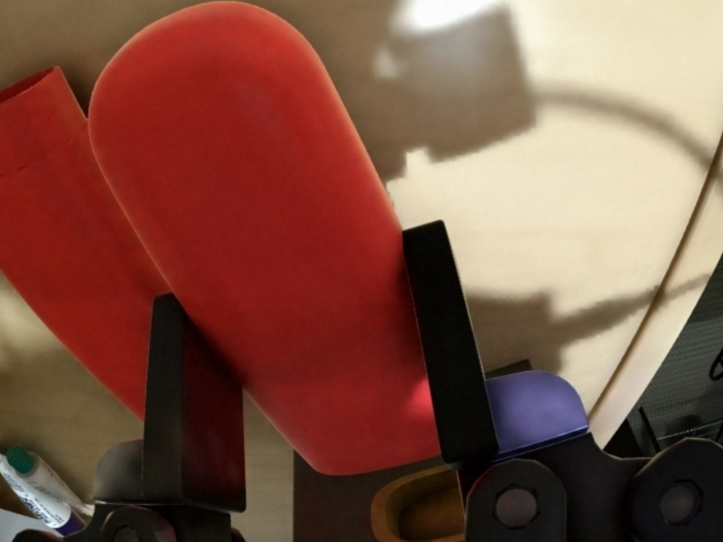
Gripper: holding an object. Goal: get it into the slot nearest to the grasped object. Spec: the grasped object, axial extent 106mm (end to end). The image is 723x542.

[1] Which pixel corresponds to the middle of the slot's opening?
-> [461, 499]
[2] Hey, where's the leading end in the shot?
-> [389, 433]
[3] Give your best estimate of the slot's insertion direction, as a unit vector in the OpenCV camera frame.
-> [0.35, 0.82, 0.45]
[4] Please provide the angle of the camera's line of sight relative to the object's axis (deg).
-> 30
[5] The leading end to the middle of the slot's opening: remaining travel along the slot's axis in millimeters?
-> 30.2 mm
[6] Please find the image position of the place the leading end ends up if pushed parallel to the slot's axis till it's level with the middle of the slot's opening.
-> [417, 478]
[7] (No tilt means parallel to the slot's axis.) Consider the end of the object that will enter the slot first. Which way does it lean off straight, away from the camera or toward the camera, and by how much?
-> Away from the camera, 2°
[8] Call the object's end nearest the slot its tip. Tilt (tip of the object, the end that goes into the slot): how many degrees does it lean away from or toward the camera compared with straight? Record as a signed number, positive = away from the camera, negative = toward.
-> 2°
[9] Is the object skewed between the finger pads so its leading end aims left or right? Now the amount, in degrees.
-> 1 degree right
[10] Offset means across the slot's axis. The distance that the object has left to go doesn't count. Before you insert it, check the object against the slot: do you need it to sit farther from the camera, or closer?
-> Closer
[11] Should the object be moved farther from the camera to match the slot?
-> No
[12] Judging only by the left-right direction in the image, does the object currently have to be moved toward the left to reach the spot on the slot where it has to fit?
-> No
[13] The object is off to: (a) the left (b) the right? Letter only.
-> a
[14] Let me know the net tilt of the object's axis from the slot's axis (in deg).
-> 2
